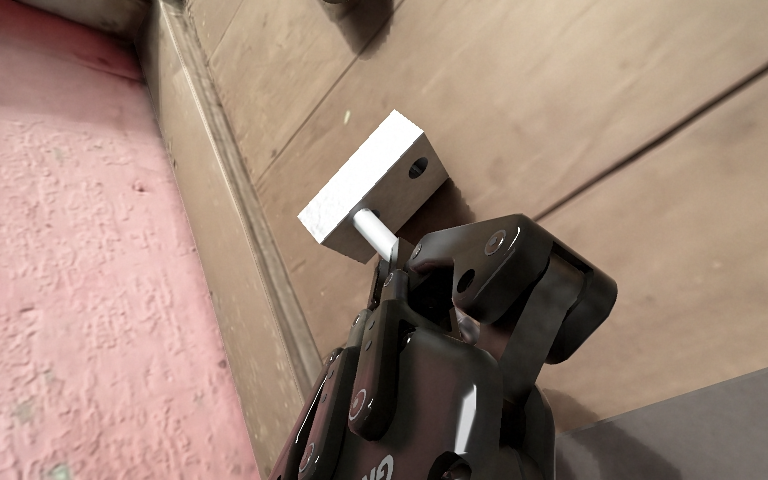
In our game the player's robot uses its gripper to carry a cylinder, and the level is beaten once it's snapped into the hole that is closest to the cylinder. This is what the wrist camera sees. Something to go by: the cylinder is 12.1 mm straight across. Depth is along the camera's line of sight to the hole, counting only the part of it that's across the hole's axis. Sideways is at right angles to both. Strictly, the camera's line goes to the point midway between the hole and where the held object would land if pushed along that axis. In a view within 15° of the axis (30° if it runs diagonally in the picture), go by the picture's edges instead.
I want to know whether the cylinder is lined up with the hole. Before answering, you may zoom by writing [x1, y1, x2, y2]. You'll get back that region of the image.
[330, 170, 430, 270]
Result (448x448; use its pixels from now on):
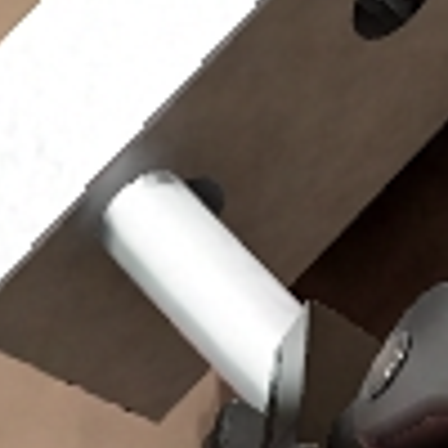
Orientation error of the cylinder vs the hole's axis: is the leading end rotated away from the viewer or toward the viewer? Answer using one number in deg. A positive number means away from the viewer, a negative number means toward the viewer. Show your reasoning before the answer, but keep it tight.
Leading end at x=136, y=208
20 mm back along its center line: x=242, y=320
If it were straight, that would be at x=237, y=315
The difference has a component of 8.3 px away from the viewer
At about 4.11 px/mm, that's 8.3 / 4.11 = 2.0 mm
Its back end leans asin(2.0 / 20) = 6° that way, so its leading end points toward the viewer
=> -6
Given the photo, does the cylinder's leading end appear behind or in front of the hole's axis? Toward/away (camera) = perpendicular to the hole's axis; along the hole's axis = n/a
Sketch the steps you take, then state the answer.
Leading end at x=136, y=208, hole at x=181, y=221
Gap along the axis ≈ 0.6 mm
Pushed straight in, it lands at x=133, y=205
Its miss has a component of 43.6 px toward the viewer
Scale that way ≈ 4.42 px/mm
Offset = 43.6 / 4.42 = 9.9 mm
=> In front
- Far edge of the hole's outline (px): x=200, y=242
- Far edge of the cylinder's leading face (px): x=153, y=225
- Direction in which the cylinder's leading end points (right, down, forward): [-0.64, -0.67, 0.38]
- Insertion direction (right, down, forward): [-0.61, -0.64, 0.47]
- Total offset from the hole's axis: 10.3 mm
